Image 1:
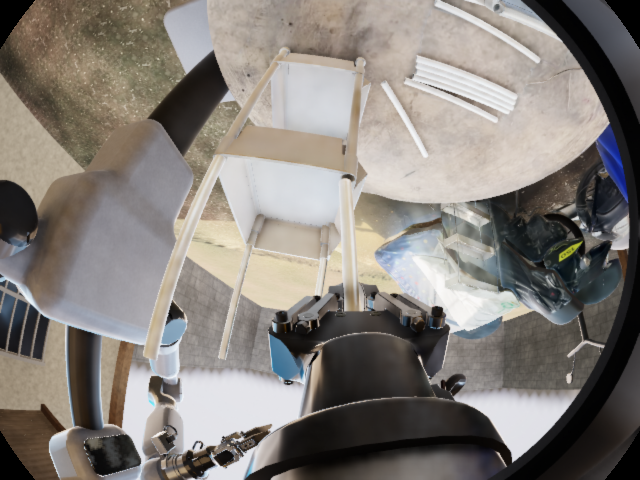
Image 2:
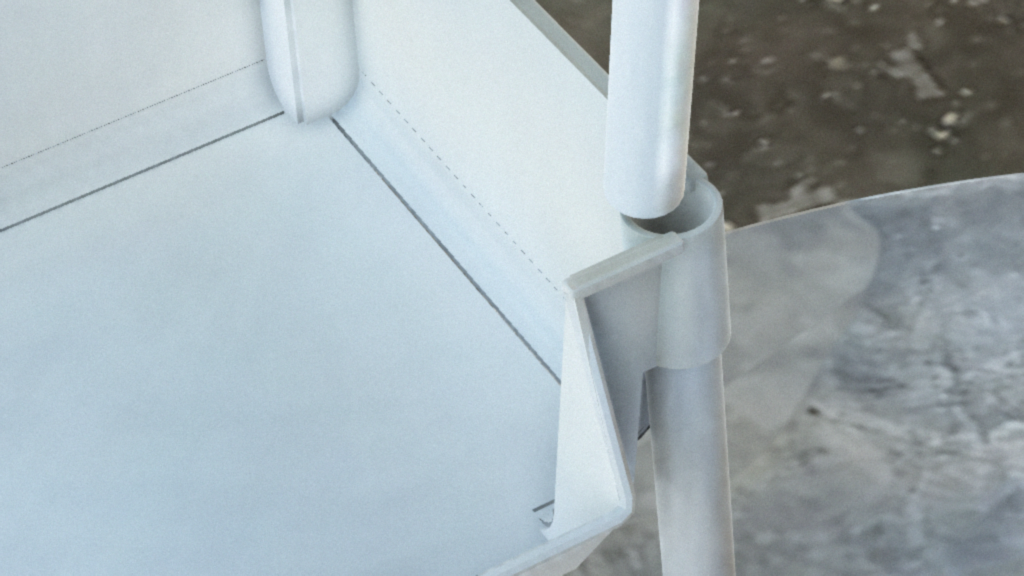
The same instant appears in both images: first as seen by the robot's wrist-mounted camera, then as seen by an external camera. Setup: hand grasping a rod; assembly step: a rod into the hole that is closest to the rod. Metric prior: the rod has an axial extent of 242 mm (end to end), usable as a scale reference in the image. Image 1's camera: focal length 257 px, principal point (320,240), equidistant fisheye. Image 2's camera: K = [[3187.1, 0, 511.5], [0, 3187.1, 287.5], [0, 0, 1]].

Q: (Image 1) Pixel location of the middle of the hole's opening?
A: (348,178)

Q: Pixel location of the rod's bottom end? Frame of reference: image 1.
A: (345,182)

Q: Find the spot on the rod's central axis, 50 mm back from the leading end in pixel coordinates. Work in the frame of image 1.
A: (347,220)

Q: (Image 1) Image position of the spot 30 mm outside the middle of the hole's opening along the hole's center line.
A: (345,199)

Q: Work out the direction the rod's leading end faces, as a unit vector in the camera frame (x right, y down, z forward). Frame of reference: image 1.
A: [0.00, -0.89, 0.46]

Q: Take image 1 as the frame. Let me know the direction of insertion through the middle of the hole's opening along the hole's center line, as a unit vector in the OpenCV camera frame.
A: [0.15, -0.89, 0.44]

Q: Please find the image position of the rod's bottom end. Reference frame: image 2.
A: (643,189)

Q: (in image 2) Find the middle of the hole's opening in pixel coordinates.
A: (671,205)

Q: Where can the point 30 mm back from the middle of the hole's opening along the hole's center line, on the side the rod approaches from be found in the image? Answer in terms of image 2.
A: (660,72)

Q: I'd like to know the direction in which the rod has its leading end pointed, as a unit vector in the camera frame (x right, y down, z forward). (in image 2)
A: [-0.01, 0.66, 0.75]

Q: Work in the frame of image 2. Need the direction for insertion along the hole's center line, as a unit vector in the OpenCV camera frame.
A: [0.09, 0.73, 0.67]

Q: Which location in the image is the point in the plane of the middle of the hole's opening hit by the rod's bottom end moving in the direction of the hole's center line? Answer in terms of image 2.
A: (645,205)

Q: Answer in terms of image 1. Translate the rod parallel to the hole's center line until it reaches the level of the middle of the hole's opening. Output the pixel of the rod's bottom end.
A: (345,179)

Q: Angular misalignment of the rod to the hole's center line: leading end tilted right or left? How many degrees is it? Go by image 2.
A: left, 6 deg

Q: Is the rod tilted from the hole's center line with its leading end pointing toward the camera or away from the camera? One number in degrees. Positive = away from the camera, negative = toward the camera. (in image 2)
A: 6

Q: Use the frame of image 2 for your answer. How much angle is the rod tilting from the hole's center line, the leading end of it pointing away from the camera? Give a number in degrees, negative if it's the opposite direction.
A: 6

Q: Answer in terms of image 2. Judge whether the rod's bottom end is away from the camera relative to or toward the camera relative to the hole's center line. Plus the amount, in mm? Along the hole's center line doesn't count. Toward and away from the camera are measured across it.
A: away, 1 mm

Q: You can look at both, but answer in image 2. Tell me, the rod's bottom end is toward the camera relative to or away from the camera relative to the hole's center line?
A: away

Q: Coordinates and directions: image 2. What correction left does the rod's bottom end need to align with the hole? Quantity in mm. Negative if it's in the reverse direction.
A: -5
